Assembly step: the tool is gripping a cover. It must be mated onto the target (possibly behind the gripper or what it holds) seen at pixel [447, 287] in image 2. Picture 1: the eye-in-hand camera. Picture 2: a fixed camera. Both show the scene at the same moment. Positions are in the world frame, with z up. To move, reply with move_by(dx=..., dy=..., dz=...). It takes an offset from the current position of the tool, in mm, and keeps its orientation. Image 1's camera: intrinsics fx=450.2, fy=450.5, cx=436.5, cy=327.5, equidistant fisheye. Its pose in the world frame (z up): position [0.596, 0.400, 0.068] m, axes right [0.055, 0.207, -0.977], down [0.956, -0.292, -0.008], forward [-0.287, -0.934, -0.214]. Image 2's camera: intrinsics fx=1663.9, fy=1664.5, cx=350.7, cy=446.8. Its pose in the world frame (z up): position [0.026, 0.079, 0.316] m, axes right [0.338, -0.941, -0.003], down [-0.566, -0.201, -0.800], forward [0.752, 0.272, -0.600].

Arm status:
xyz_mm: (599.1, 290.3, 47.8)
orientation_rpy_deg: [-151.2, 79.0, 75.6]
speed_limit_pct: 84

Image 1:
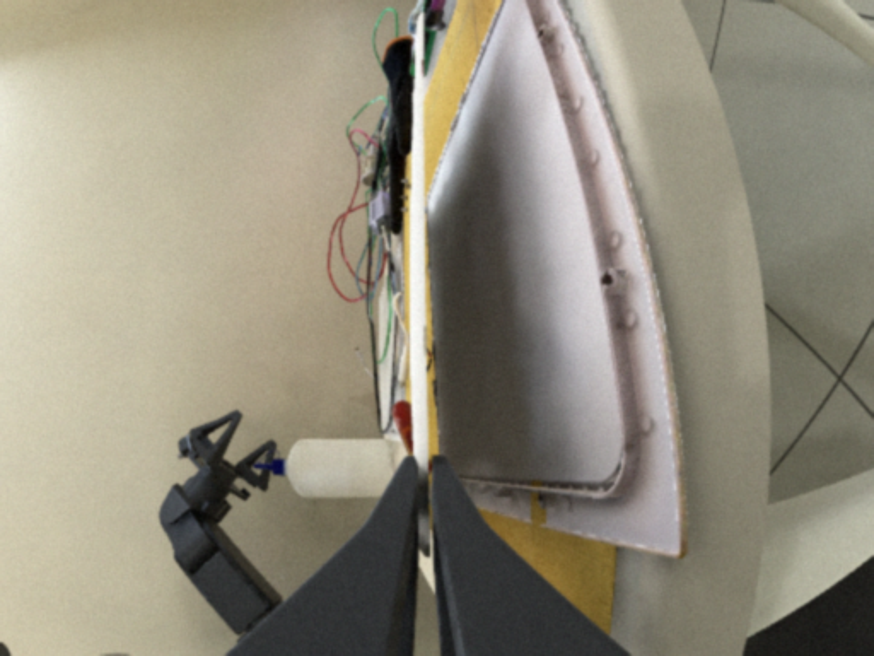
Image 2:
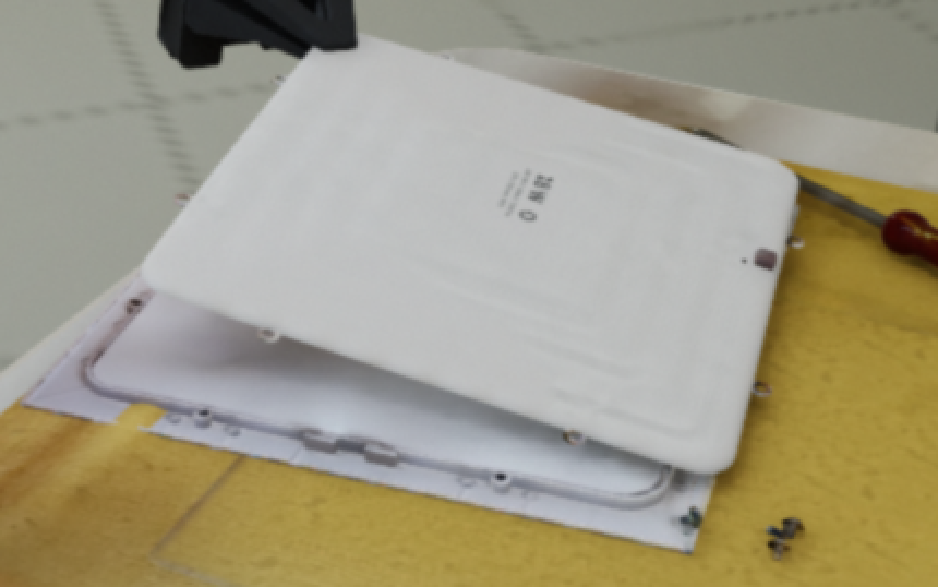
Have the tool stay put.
move_by(dx=0.0, dy=0.0, dz=0.0)
